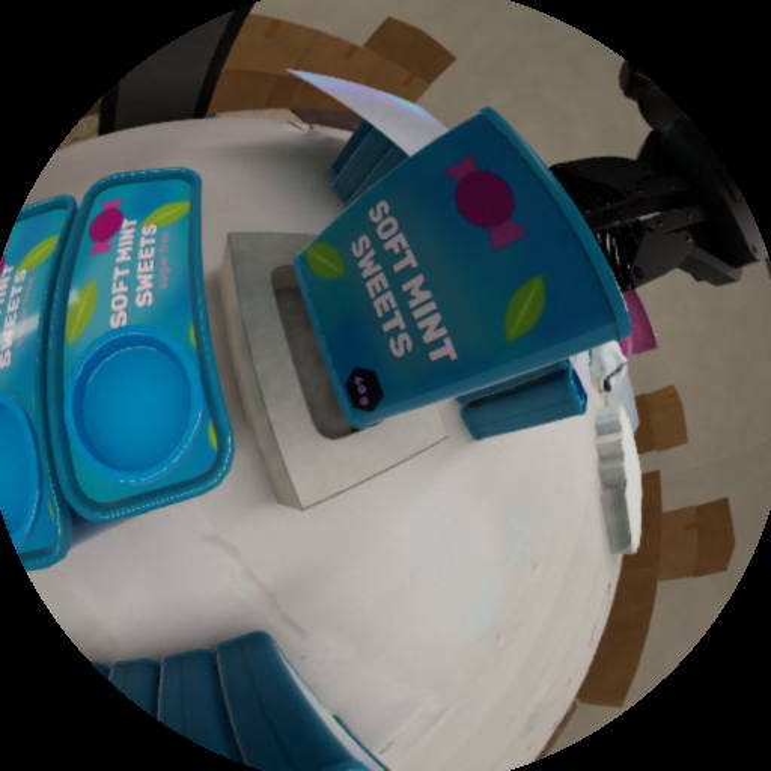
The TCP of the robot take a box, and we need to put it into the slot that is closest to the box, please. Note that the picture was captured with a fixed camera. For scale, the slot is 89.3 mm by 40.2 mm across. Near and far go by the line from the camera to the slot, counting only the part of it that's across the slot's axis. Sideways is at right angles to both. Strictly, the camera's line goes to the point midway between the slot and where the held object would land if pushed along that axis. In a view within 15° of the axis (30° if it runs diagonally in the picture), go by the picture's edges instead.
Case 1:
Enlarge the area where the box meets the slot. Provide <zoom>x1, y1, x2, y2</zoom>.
<zoom>180, 40, 640, 500</zoom>
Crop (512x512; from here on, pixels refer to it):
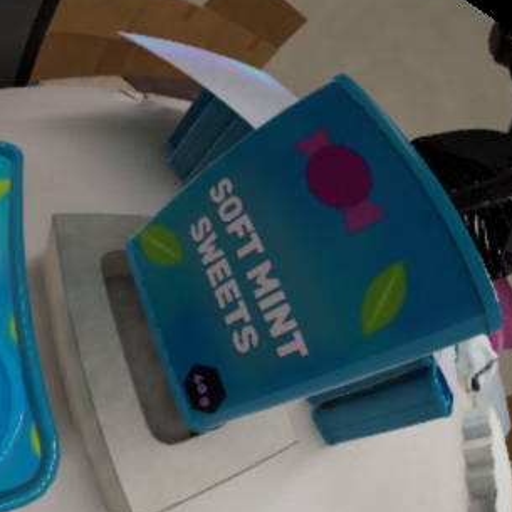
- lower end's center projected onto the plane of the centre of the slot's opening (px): (173, 334)
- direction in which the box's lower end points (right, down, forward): [-0.73, 0.30, 0.61]
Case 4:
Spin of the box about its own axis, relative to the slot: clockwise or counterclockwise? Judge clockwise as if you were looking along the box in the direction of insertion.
counterclockwise
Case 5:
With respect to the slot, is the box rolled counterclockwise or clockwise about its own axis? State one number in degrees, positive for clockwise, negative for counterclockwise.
-3
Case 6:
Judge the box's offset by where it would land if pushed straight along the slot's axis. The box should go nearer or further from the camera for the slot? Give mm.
Nearer, 3.0 mm.
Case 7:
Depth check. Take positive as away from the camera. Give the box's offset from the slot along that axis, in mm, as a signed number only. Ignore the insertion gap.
+3.0
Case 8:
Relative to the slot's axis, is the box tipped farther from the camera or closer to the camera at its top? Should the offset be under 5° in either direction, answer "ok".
farther
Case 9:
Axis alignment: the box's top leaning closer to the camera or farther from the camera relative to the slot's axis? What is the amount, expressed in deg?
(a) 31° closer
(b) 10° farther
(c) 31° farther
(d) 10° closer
b
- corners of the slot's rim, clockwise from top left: (96, 250), (173, 250), (237, 421), (156, 451)
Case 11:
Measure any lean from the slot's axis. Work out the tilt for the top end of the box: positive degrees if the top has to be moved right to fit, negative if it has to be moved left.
-9°
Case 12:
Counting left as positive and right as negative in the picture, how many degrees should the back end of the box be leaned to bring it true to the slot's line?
9°
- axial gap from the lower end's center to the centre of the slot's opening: 9.2 mm
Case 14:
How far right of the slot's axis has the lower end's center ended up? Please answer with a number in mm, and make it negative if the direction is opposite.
3.5
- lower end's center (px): (183, 325)
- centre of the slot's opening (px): (163, 333)
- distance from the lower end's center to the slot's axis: 4.6 mm
